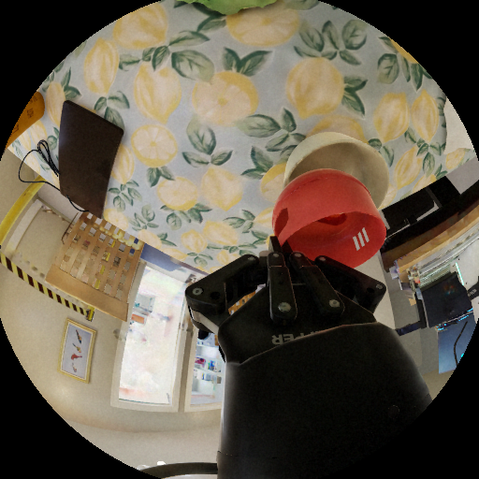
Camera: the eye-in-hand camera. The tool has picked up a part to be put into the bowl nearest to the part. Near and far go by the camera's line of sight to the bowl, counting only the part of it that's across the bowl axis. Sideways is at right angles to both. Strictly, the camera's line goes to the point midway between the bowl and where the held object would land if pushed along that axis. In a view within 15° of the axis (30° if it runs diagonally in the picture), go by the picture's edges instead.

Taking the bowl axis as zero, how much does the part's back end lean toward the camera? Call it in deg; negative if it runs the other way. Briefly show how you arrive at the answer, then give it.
Leading end at (319, 205)
50 mm back along its center line: (329, 238)
If it were straight, that would be at (329, 237)
The difference has a component of 0.4 px away from the camera
At about 0.53 px/mm, that's 0.4 / 0.53 = 0.8 mm
Its back end leans asin(0.8 / 50) = 1° that way, so its leading end points toward the camera
So: -1

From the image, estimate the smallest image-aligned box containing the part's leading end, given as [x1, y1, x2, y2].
[277, 168, 358, 231]

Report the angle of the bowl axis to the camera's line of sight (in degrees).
46°

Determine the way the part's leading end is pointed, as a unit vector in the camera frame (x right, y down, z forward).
[0.06, -0.81, 0.58]

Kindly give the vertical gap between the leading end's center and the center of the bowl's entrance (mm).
2.0 mm

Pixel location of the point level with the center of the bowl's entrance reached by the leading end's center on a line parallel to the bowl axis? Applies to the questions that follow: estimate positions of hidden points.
(318, 203)
